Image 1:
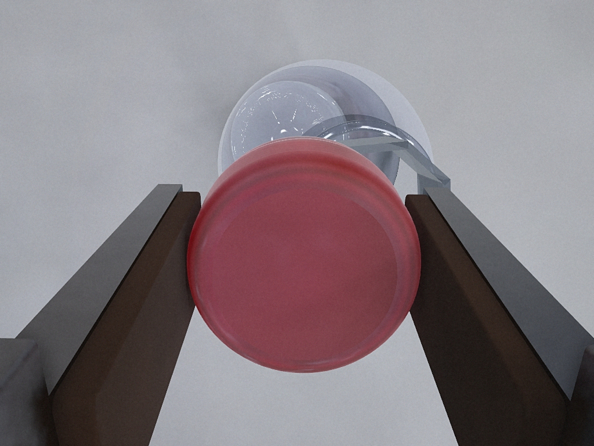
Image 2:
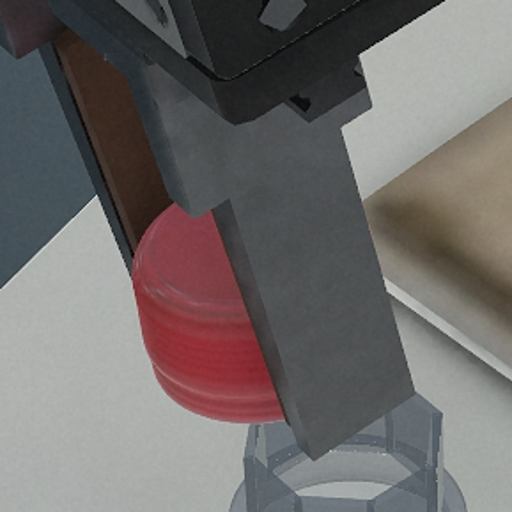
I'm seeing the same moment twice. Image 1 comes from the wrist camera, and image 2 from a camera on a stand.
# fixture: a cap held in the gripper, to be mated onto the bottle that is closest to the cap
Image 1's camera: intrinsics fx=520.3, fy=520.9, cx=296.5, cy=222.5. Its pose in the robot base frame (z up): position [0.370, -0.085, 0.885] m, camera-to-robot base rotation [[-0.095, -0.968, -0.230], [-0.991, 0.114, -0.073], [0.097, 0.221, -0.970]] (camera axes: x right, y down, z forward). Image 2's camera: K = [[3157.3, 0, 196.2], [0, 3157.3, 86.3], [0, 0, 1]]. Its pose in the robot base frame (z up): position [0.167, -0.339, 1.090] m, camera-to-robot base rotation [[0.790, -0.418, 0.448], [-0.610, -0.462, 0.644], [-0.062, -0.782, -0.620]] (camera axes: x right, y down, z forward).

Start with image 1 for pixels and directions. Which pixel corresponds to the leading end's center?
[302, 233]
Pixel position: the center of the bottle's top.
[382, 215]
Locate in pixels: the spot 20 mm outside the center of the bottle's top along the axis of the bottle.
[418, 246]
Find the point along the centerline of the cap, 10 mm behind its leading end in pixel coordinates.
[303, 256]
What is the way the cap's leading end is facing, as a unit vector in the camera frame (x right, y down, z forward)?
[0.00, -0.30, 0.95]
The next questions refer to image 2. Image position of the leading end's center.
[270, 342]
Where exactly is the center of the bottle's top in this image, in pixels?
[343, 436]
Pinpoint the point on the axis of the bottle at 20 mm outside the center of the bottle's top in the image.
[337, 323]
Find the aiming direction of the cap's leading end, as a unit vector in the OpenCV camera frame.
[0.18, 0.79, 0.58]
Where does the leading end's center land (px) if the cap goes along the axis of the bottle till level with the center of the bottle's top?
[272, 376]
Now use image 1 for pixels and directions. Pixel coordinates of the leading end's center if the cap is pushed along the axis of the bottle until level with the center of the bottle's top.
[298, 225]
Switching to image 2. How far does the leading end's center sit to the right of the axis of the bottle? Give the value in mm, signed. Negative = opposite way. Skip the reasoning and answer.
-8.9
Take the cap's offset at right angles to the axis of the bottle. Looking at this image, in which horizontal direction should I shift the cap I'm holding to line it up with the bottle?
To the right.
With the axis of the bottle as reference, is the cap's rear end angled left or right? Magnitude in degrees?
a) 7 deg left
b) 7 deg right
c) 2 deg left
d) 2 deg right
a
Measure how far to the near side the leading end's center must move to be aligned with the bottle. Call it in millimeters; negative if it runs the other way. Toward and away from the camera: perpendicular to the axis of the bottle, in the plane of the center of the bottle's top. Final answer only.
11.9
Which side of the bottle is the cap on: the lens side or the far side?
the far side
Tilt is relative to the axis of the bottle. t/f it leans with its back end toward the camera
false
